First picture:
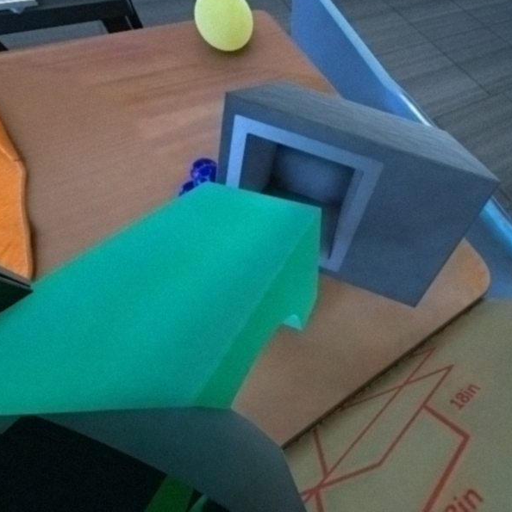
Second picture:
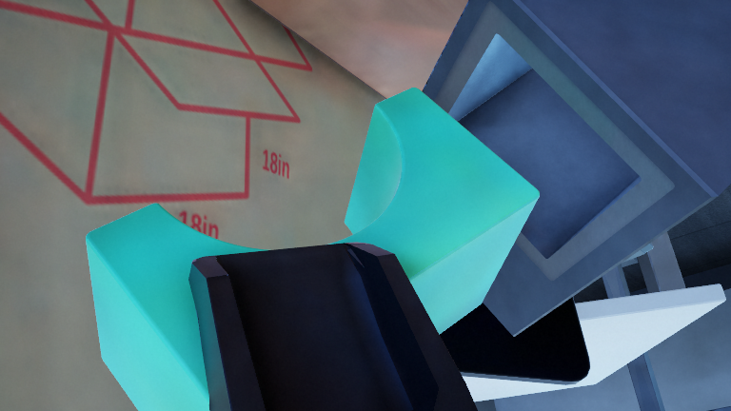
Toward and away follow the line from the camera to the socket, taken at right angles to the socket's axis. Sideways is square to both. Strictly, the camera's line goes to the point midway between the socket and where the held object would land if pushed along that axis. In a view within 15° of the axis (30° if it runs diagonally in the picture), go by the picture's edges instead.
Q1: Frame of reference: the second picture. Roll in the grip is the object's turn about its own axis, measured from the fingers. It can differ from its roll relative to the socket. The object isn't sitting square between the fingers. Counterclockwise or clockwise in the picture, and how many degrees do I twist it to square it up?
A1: Clockwise, 8°

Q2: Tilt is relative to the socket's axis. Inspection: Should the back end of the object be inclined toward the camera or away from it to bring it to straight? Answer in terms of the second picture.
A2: The back end should be inclined 8° away from the camera.

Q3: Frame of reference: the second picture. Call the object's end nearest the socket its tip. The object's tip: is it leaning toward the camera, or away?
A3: away

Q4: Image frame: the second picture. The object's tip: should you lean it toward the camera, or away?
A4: toward

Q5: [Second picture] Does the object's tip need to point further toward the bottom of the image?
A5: No

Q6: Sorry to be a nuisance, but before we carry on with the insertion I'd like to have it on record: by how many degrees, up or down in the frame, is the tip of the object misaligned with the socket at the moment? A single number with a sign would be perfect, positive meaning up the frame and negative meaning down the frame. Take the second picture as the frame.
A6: -6°

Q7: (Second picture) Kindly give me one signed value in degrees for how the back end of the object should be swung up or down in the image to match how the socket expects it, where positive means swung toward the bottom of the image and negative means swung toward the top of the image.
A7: +6°

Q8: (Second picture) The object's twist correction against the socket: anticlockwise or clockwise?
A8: The twist correction is clockwise.

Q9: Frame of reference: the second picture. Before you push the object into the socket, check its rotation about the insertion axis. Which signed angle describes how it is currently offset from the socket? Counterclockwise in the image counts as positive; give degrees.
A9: +13°

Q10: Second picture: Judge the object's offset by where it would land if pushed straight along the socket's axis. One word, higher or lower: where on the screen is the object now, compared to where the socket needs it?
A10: higher

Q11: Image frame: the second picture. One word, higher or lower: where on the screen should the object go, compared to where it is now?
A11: lower

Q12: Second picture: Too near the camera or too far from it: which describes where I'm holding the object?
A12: Too near the camera.
